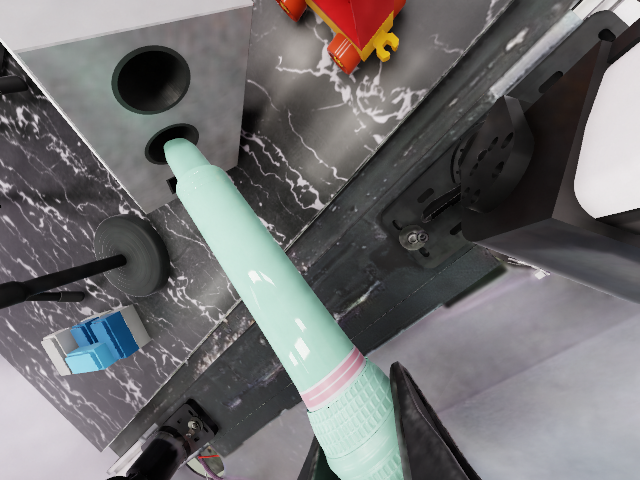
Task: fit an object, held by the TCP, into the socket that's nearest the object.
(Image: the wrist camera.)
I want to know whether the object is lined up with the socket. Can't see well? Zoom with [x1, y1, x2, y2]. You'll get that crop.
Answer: [90, 70, 320, 300]
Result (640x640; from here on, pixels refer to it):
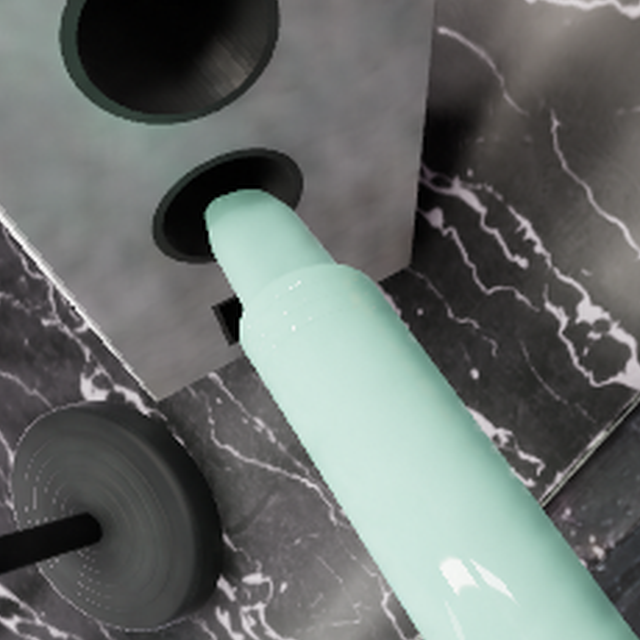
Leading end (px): (241, 213)
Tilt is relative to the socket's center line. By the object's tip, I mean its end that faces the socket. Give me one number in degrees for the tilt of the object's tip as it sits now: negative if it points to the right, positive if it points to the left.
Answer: -4.6°
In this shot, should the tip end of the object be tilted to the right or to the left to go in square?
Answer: It should be tilted to the left.
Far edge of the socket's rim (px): (258, 239)
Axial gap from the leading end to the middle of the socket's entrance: 6 mm
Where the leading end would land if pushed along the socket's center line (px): (224, 193)
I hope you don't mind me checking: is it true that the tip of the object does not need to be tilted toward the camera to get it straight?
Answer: No
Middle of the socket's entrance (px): (232, 209)
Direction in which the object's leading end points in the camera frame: [-0.60, -0.76, 0.25]
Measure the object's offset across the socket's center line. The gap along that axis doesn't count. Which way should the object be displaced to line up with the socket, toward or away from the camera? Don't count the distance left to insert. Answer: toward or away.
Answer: away
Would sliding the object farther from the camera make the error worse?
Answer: No
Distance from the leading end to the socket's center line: 7 mm
